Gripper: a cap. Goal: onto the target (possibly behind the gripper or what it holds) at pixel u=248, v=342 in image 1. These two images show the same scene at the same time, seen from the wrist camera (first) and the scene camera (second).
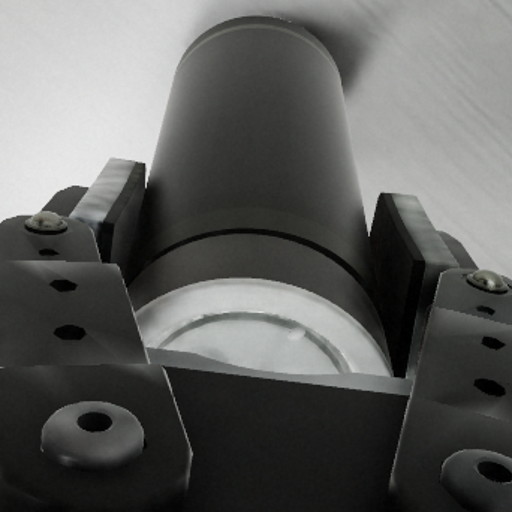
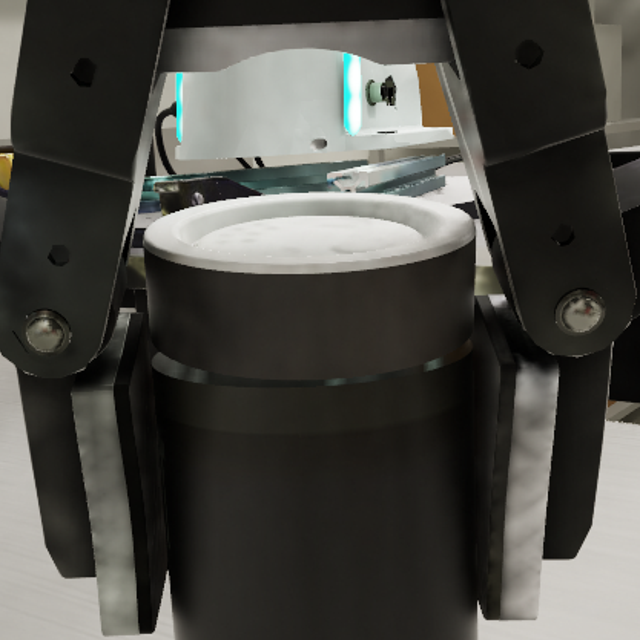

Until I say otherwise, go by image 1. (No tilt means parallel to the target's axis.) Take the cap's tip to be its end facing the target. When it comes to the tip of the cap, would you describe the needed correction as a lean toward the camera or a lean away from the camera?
Toward

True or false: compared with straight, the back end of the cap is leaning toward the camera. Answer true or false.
true

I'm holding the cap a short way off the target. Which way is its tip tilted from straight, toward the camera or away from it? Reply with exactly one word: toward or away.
away
